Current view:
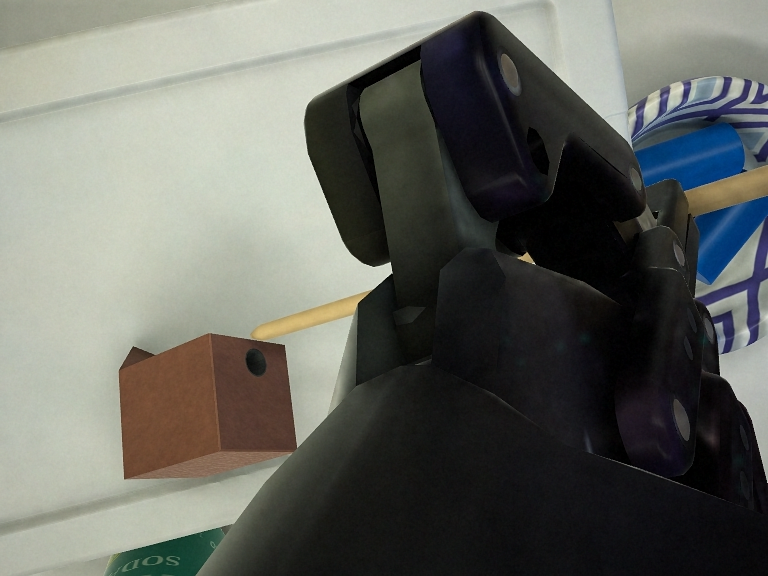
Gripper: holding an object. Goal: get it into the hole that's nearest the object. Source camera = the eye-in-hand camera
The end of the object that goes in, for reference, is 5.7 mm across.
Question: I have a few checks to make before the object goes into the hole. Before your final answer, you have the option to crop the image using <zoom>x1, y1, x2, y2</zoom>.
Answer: <zoom>180, 270, 310, 400</zoom>
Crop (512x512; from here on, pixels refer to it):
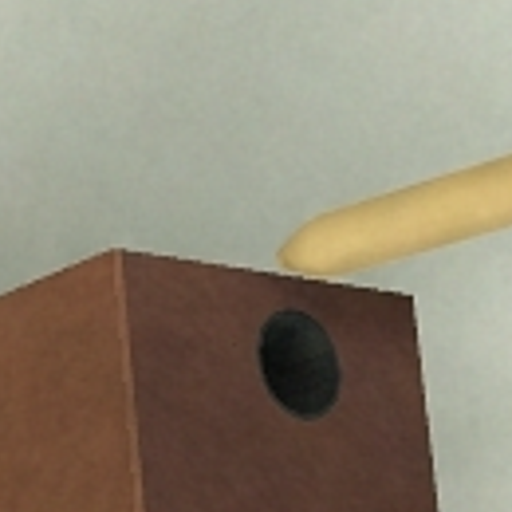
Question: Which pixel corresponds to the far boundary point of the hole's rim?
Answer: [332, 351]
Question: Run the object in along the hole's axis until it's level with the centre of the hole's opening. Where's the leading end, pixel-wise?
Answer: [238, 277]
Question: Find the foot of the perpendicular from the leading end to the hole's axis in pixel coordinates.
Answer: [347, 346]
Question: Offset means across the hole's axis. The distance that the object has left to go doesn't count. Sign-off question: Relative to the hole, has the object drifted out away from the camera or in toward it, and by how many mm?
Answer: In toward the camera, 3.3 mm
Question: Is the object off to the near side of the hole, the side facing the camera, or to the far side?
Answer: near
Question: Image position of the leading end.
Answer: [285, 258]
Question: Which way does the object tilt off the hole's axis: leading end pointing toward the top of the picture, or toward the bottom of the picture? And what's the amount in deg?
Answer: up, 4°
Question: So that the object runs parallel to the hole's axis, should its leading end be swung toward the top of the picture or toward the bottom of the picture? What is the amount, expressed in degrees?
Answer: down, 4°
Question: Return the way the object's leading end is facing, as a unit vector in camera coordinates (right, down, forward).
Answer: [-0.77, 0.24, 0.60]
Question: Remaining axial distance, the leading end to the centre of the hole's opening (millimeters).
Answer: 5.8 mm
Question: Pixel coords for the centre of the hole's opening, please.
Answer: [299, 364]
